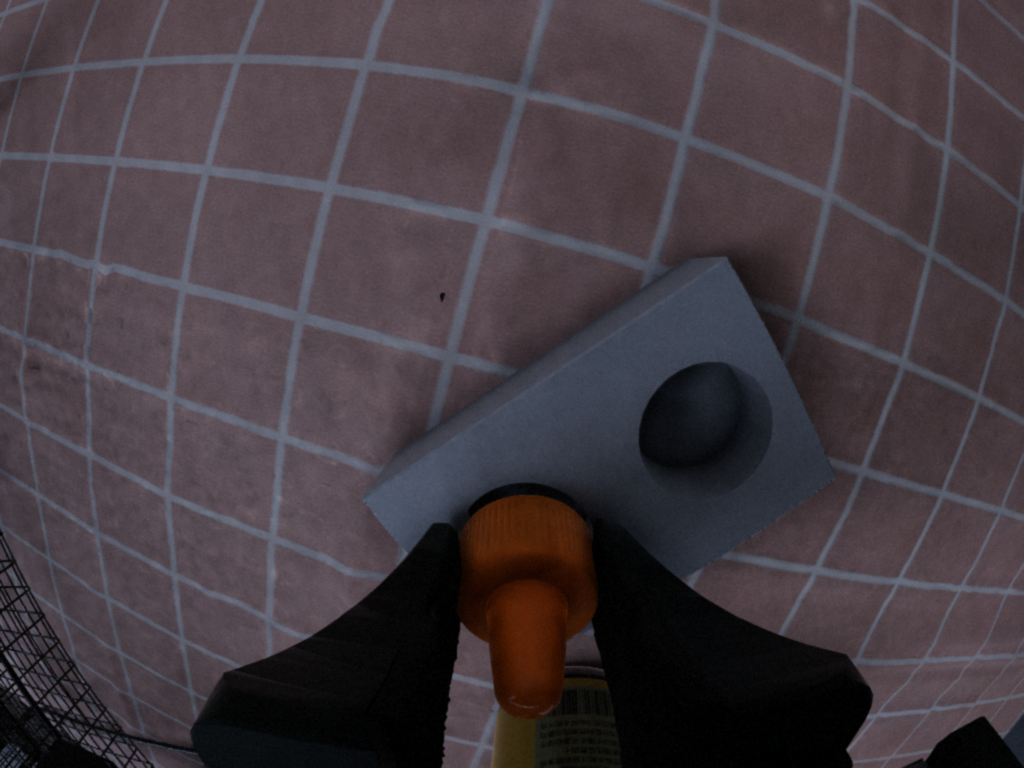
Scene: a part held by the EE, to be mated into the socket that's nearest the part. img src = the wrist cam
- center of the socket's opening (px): (525, 544)
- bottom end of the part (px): (525, 549)
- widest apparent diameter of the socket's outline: 136 px
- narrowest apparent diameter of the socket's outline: 115 px
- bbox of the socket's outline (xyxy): [458, 482, 594, 599]
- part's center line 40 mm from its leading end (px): (530, 686)
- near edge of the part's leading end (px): (529, 493)
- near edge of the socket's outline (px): (529, 482)
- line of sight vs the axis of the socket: 31°
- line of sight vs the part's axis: 39°
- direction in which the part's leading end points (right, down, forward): [0.00, -0.34, 0.94]
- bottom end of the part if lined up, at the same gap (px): (525, 549)
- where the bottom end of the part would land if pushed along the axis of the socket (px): (525, 544)
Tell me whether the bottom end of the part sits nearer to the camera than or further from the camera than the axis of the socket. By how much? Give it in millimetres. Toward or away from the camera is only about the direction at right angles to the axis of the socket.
nearer, 0.2 mm
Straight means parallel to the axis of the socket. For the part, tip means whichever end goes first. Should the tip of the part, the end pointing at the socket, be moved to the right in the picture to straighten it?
Yes
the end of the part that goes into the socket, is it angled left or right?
left
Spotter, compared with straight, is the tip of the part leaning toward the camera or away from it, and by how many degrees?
Toward the camera, 7°
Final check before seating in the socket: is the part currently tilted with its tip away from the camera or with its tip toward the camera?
It is tilted with its tip 7° toward the camera.
